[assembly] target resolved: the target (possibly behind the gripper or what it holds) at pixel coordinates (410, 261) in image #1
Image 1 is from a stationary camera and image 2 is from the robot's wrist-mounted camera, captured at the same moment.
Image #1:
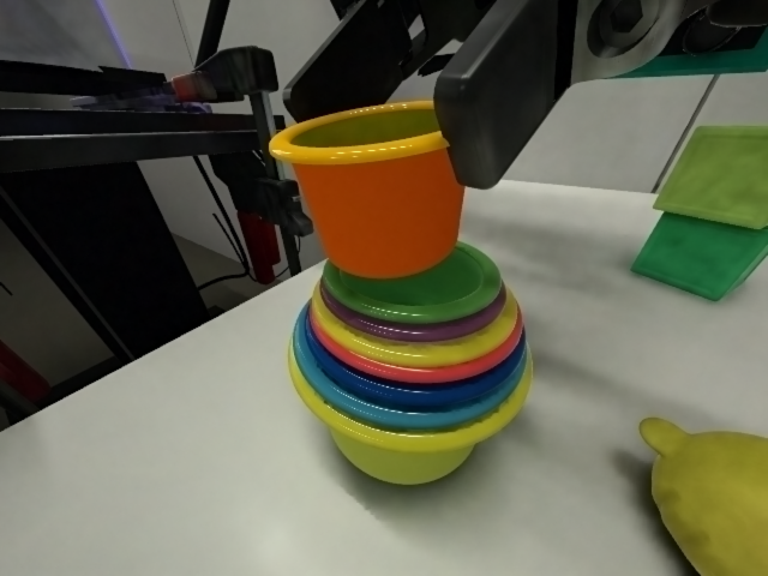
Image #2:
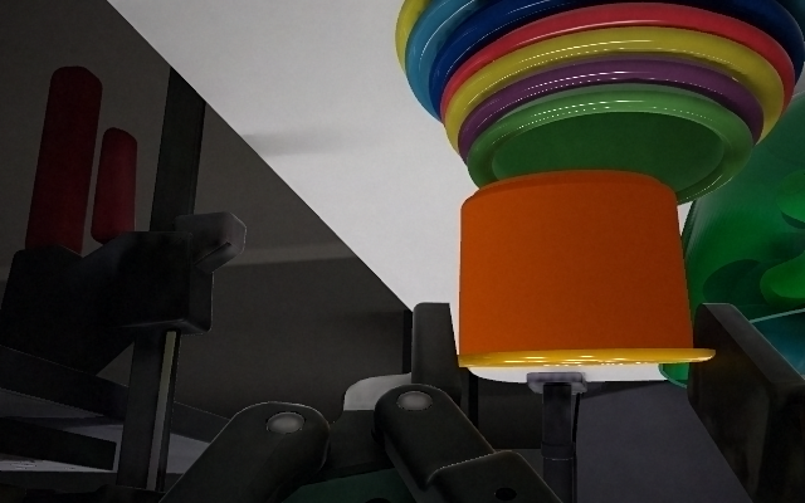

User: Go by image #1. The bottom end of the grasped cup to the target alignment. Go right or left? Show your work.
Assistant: Leading end at (390, 242), target at (410, 261)
Gap along the axis ≈ 4.5 mm
Pushed straight in, it lands at (390, 254)
Its miss has a component of 19.9 px left
Scale that way ≈ 3.06 px/mm
Offset = 19.9 / 3.06 = 6.5 mm
=> right
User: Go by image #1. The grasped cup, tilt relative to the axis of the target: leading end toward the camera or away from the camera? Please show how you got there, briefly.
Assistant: If it were straight, the grasped cup would be seen about 67° from end-on
It's seen about 58° from end-on
Its rear end leans 67 - 58 = 9° toward the camera, so its leading end points away from the camera
=> away
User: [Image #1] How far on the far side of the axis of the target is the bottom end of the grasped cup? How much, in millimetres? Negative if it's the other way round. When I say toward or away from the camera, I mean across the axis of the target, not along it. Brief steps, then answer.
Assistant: Image #1: leading end at (390, 242), target at (410, 261)
Image #2: leading end at (565, 192), target at (605, 170)
Let g be the gap along the axis, d the offset away from image #1's camera, and s the offset to the right in image #1
s ≈ -6.5 mm
In image #1 it looks 6.0 mm out along the axis: 0.89 g + 0.45 d + 0.02 s = 6.0
In image #2 it looks 3.8 mm out along the axis: 0.91 g - 0.36 d - 0.22 s = 3.8
Solving: g = 4.5 mm, d = 4.8 mm
=> 4.8
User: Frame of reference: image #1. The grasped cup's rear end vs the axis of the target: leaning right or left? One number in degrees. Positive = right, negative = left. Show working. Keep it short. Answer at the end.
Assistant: Leading end at (390, 242)
30 mm back along its center line: (379, 138)
If it were straight, that would be at (391, 134)
The difference has a component of 11.5 px left
At about 3.91 px/mm, that's 11.5 / 3.91 = 2.9 mm
Its rear end leans asin(2.9 / 30) = 6° that way, so its leading end points right
=> -6
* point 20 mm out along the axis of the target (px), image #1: (413, 196)
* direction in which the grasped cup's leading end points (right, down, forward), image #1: [0.11, 0.74, 0.67]
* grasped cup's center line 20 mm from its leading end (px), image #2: (570, 292)
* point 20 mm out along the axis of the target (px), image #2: (610, 264)
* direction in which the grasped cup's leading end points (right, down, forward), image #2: [-0.02, -0.99, 0.15]
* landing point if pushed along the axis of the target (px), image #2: (564, 171)
